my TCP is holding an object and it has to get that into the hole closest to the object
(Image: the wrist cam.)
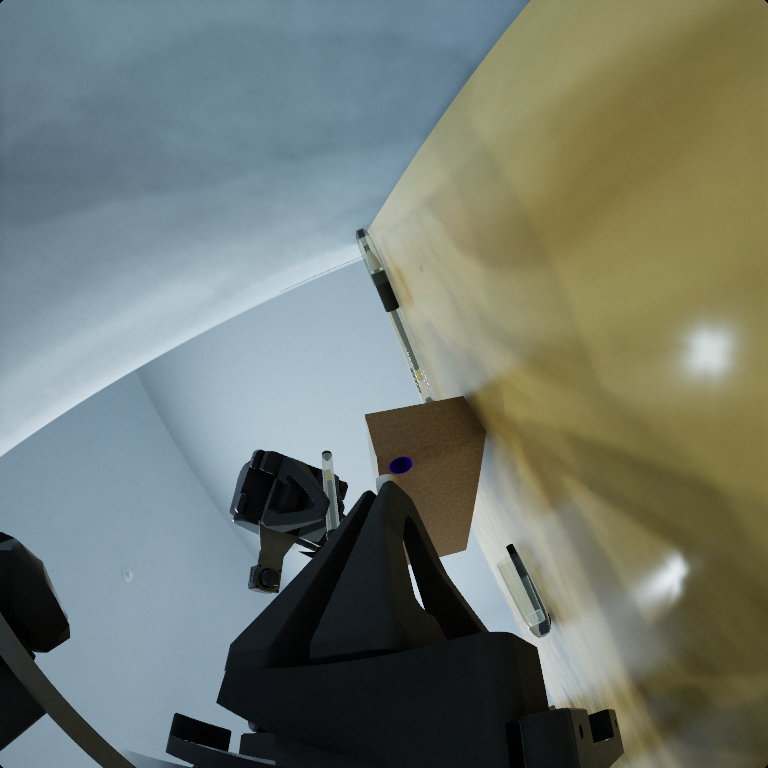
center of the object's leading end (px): (386, 480)
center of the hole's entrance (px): (400, 465)
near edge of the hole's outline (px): (398, 457)
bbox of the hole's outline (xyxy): [389, 457, 412, 473]
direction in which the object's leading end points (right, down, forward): [-0.03, -0.64, 0.77]
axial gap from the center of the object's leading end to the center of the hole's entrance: 4.8 mm
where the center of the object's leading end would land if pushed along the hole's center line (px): (384, 472)

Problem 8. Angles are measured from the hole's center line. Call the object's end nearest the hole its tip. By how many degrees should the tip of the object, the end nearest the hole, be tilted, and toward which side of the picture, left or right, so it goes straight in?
11° to the left

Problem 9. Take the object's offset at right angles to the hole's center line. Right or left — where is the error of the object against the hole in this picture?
Left

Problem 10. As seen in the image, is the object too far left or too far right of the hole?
Too far left

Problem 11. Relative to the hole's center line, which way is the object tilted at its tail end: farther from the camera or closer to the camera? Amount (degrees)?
4 degrees farther

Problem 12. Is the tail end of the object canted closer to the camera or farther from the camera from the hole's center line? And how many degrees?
4 degrees farther
